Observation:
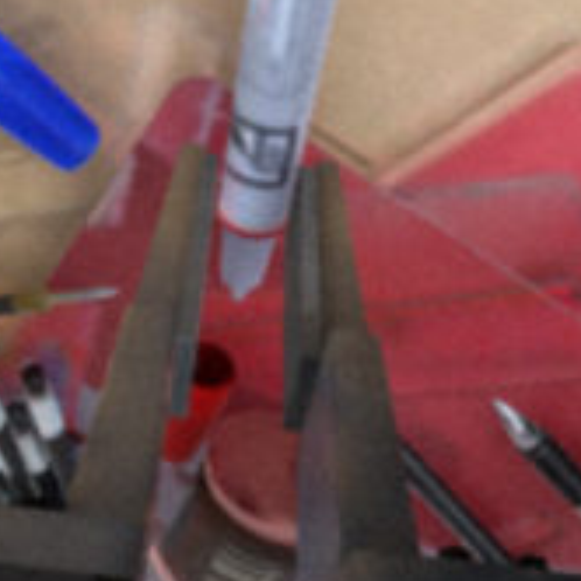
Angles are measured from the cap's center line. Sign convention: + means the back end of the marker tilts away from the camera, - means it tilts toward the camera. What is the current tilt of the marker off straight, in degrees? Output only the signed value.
-4
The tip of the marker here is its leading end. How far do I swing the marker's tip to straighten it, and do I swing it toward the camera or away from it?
4°, toward the camera
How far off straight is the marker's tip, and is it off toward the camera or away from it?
4°, away from the camera
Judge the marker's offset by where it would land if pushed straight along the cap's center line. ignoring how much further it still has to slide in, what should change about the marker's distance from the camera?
make it farther
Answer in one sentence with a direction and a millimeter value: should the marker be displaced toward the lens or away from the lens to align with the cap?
It should be displaced 5.2 mm away from the lens.
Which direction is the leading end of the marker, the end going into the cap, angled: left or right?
right
